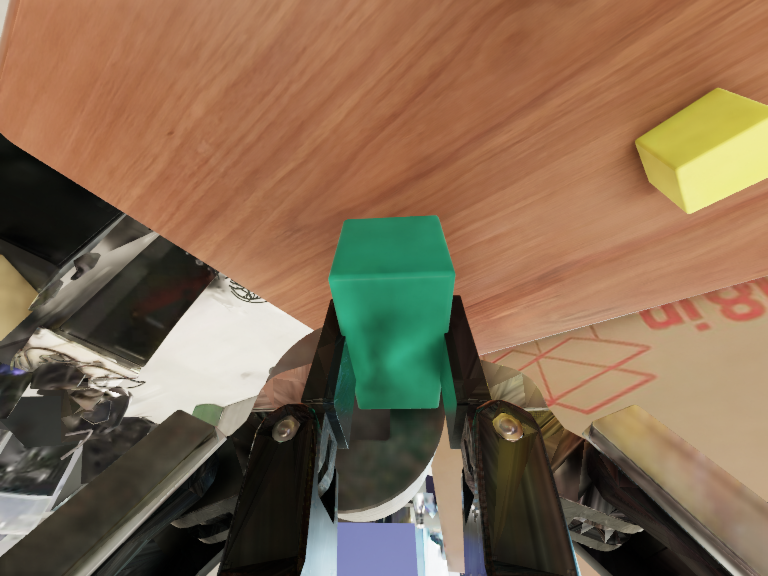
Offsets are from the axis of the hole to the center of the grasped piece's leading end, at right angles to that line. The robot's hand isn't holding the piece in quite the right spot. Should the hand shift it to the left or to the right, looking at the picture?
It should shift it to the left.
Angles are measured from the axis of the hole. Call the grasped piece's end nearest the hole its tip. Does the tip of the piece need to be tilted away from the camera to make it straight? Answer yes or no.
yes
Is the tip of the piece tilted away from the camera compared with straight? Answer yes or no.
no
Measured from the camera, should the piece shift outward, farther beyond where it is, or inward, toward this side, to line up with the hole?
Inward
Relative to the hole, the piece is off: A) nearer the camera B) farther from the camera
B
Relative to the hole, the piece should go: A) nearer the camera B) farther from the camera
A
